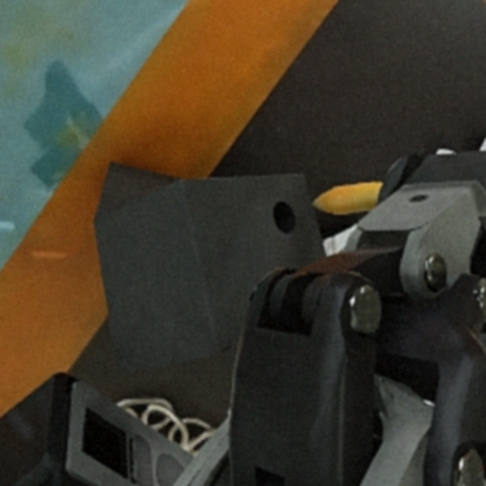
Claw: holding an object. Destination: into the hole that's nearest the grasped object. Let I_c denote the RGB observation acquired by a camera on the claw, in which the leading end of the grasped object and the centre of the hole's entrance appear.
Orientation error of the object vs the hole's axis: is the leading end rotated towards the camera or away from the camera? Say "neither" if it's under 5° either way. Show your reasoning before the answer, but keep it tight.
If it were straight, the object would be seen about 55° from end-on
It's seen about 53° from end-on
Its rear end leans 55 - 53 = 2° towards the camera, so its leading end points away from the camera
=> neither

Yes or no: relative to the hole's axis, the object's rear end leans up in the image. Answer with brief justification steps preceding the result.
Leading end at (312, 204)
20 mm back along its center line: (360, 197)
If it were straight, that would be at (358, 186)
The difference has a component of 10.6 px down in the image
At about 3.06 px/mm, that's 10.6 / 3.06 = 3.5 mm
Its rear end leans asin(3.5 / 20) = 10° that way, so its leading end points up in the image
=> No

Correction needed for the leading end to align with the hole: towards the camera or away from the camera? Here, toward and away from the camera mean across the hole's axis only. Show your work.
Leading end at (312, 204), hole at (284, 217)
Gap along the axis ≈ 5.9 mm
Pushed straight in, it lands at (299, 209)
Its miss has a component of 17.4 px away from the camera
Scale that way ≈ 1.76 px/mm
Offset = 17.4 / 1.76 = 9.9 mm
=> Towards
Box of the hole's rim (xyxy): [272, 201, 295, 234]
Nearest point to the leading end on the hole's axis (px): (297, 212)
